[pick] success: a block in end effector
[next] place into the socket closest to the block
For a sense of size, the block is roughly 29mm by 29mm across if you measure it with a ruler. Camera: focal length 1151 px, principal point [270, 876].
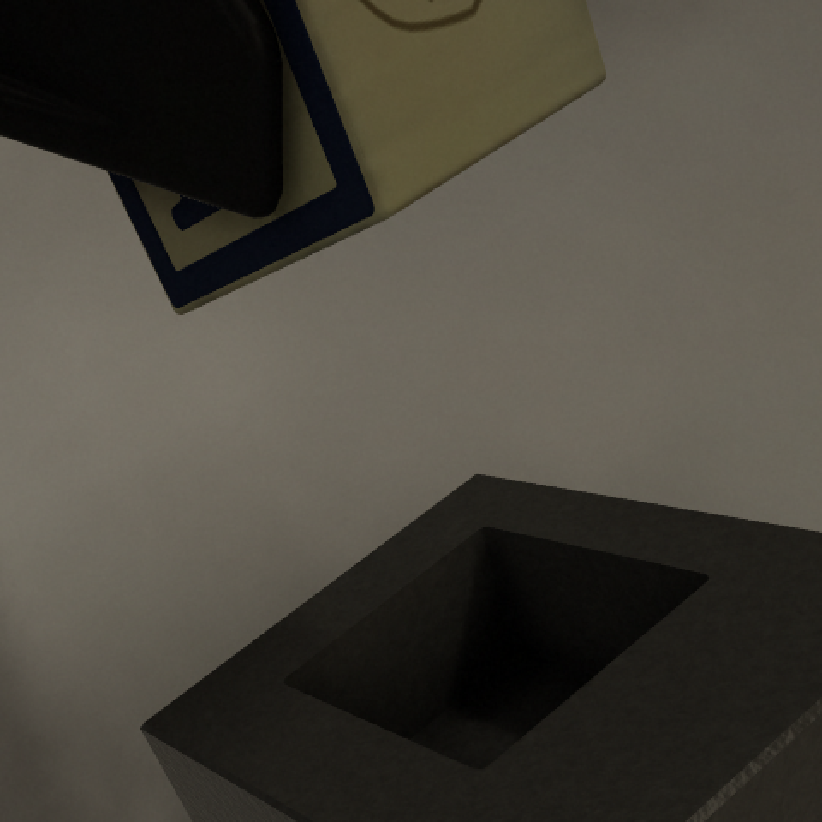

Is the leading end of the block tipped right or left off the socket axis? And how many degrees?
Right, 5.4 degrees
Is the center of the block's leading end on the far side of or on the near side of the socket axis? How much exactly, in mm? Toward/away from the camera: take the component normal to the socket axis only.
Far side, 10 mm
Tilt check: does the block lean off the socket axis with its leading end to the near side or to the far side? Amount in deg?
Near side, 9.7 degrees
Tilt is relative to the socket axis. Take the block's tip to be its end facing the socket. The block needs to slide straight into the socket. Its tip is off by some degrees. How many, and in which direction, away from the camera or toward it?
9.7 degrees, toward the camera.
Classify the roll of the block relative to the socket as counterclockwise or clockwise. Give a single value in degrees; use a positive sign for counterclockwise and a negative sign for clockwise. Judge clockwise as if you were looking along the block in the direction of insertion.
8.9
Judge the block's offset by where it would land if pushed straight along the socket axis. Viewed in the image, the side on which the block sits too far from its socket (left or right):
Right
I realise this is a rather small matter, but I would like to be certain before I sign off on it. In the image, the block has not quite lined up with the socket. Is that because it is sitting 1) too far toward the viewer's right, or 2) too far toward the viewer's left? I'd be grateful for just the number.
1
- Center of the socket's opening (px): [482, 632]
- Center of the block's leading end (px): [380, 205]
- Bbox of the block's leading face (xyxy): [173, 77, 612, 320]
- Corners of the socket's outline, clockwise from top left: [279, 682], [483, 525], [714, 575], [480, 771]
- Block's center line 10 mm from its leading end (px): [332, 79]
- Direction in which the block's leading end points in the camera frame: [0.44, 0.77, 0.46]
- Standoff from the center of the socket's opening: 38 mm
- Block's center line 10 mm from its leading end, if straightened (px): [343, 75]
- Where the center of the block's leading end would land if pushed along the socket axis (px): [487, 580]
